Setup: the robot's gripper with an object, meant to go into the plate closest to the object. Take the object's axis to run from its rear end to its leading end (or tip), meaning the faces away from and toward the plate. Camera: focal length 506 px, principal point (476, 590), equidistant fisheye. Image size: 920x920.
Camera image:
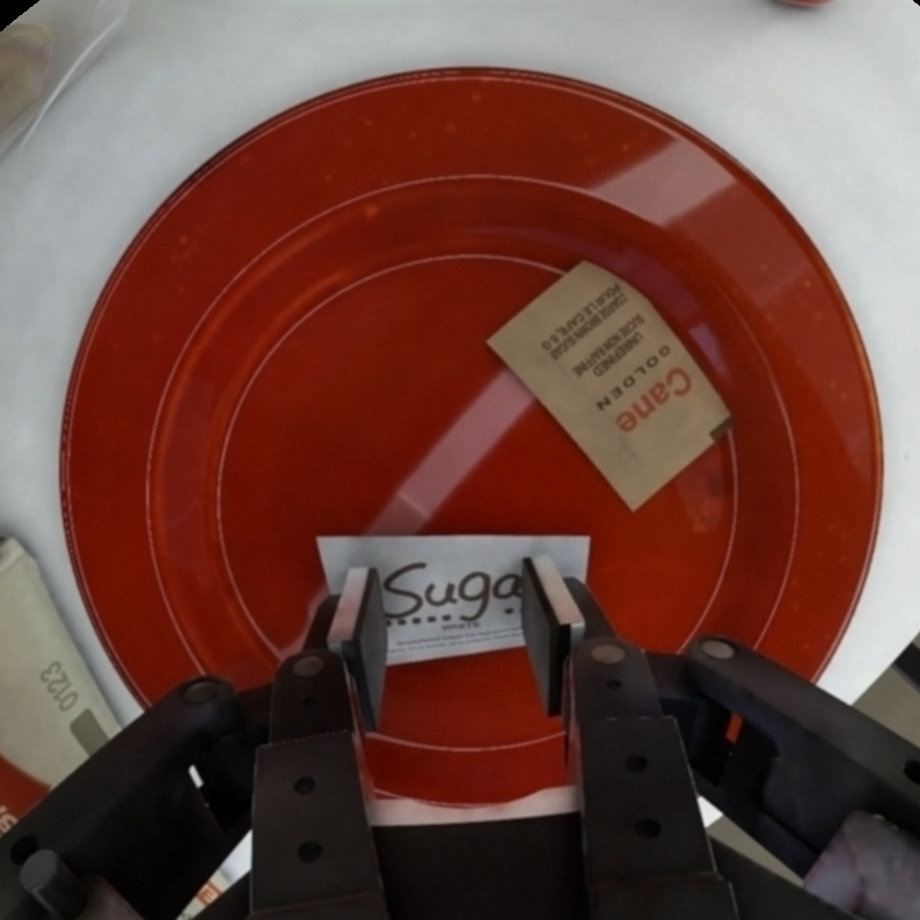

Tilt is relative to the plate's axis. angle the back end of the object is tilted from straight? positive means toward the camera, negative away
-12°

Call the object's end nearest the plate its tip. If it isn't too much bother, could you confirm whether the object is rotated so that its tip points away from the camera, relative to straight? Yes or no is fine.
No

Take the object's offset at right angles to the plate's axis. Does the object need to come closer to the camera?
Yes.

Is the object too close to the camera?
No.

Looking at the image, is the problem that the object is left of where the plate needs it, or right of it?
It's left of it.
